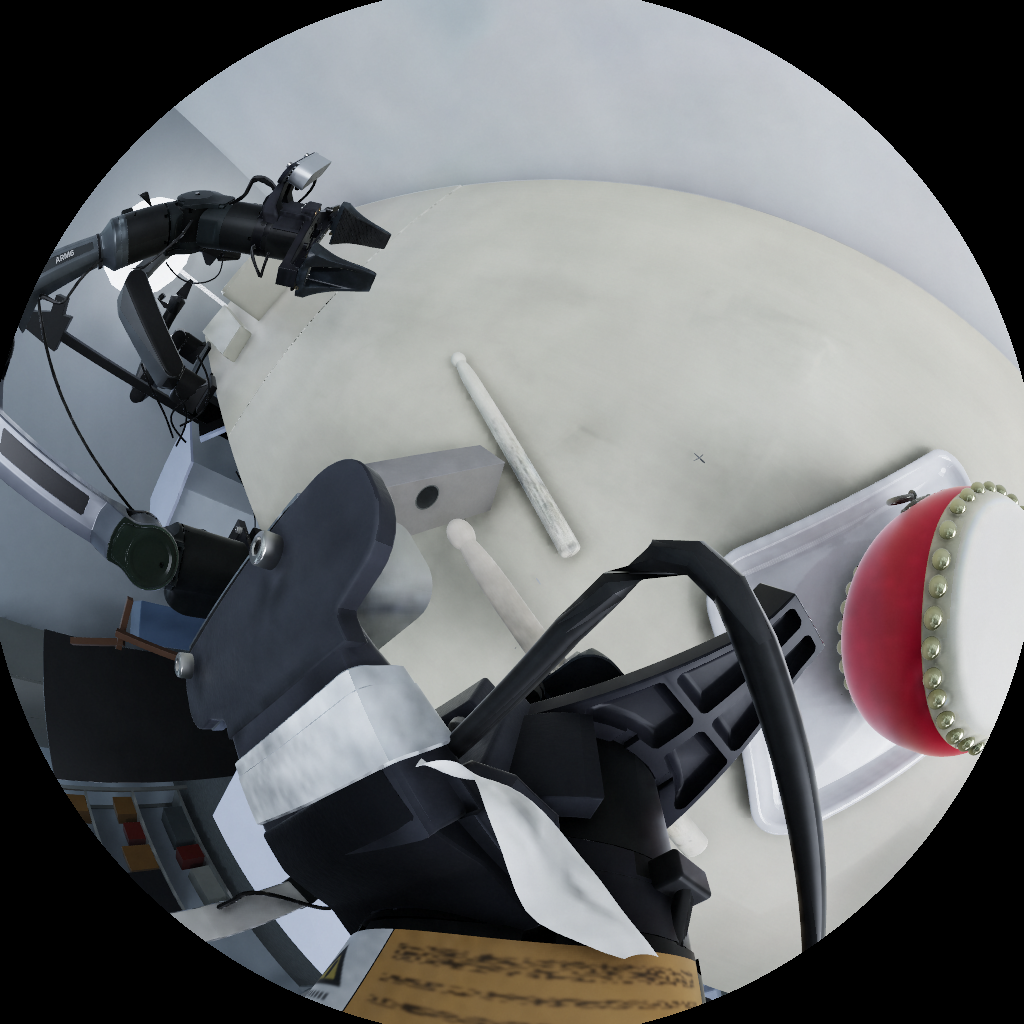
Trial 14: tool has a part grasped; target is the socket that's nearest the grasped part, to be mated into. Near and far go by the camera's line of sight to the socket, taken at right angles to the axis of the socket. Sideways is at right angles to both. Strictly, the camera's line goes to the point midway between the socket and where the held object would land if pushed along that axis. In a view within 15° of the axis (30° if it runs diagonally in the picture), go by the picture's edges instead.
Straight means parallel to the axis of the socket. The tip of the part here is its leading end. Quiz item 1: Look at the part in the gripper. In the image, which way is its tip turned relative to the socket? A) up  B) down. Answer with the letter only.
A
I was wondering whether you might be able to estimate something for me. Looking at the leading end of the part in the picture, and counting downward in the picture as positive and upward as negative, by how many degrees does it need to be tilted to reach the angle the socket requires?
+11.8°
